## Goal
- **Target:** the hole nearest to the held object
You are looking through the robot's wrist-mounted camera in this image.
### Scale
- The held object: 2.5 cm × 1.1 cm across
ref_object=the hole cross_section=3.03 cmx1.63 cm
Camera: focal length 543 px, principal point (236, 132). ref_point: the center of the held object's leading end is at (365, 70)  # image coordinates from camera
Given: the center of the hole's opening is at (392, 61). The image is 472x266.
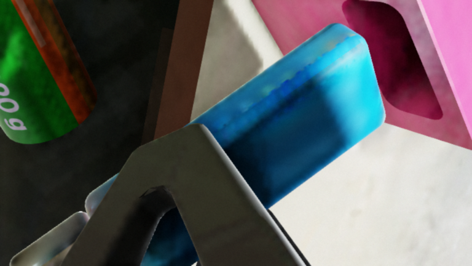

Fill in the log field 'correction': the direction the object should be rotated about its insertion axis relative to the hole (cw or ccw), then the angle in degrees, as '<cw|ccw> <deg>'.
ccw 13.4

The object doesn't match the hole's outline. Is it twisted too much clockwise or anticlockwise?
clockwise

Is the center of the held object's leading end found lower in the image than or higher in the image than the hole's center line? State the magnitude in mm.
Higher, 2.6 mm

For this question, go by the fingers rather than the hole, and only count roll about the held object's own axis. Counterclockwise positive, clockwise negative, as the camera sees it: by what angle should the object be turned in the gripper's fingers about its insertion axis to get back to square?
4.4°

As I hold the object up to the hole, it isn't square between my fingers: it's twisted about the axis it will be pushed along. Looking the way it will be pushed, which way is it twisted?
Clockwise

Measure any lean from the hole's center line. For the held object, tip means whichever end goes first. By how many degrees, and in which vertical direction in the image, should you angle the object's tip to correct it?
8.8° up

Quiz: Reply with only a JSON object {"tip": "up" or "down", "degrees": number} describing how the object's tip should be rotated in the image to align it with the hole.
{"tip": "up", "degrees": 8.8}

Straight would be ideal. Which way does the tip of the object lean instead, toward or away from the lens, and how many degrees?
Toward the lens, 6.7°

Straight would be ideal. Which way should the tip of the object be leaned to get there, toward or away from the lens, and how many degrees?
Away from the lens, 6.7°

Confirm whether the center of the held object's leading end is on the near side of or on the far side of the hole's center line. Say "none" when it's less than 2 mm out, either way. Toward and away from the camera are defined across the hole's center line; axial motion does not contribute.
none
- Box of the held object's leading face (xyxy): [336, 14, 392, 121]
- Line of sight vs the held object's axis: 69.7 degrees
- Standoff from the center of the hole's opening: 5.4 mm
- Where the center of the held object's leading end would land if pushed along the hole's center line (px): (382, 53)
